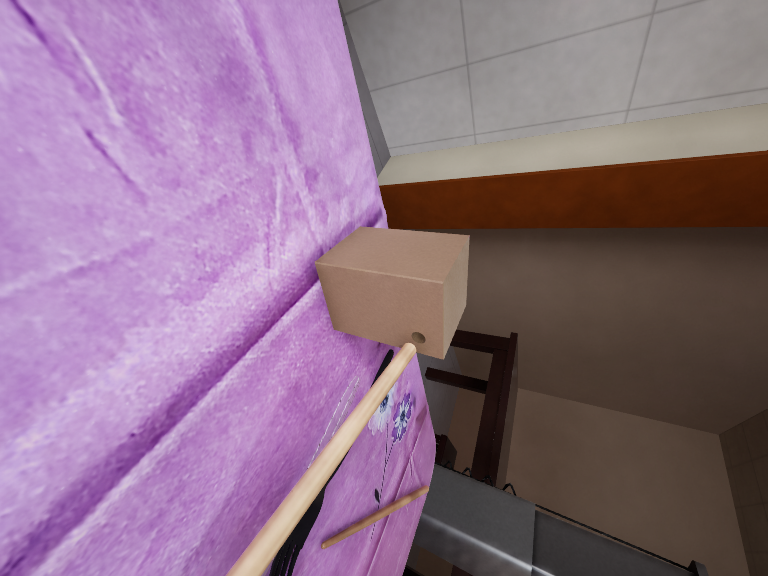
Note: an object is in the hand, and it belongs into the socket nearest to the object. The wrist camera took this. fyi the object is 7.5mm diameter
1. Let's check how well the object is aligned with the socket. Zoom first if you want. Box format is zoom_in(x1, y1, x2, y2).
zoom_in(330, 290, 430, 390)
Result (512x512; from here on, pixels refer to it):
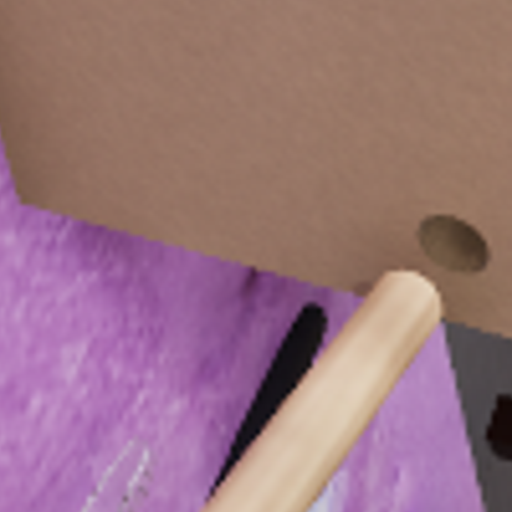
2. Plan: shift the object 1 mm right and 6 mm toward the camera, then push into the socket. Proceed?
No. Tilt the object's rear end 5.1° right and 7.5° away from the camera, pivoting on its leading end. Then make that move, and guide it straight in.
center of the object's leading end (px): (412, 297)
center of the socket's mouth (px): (452, 245)
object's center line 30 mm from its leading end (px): (278, 480)
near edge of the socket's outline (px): (465, 221)
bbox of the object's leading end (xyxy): [380, 267, 444, 327]
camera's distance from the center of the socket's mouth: 16.3 cm
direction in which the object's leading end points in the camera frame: [0.48, -0.40, 0.78]
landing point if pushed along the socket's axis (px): (426, 270)
